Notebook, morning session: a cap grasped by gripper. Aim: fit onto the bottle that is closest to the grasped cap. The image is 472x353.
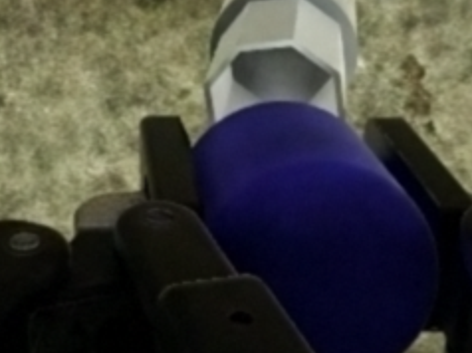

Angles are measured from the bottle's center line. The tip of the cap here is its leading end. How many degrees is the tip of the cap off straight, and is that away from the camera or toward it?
7°, away from the camera
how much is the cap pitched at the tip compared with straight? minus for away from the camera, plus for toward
-7°
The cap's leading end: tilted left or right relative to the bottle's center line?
left
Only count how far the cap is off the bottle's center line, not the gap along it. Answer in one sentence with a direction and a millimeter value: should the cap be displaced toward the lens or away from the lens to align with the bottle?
It should be displaced 4 mm toward the lens.
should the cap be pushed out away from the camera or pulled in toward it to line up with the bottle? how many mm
pulled in toward the camera, 4 mm
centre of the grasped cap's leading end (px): (276, 198)
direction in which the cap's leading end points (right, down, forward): [0.01, -0.25, 0.97]
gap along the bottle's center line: 33 mm
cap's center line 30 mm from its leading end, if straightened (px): (265, 294)
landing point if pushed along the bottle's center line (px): (285, 123)
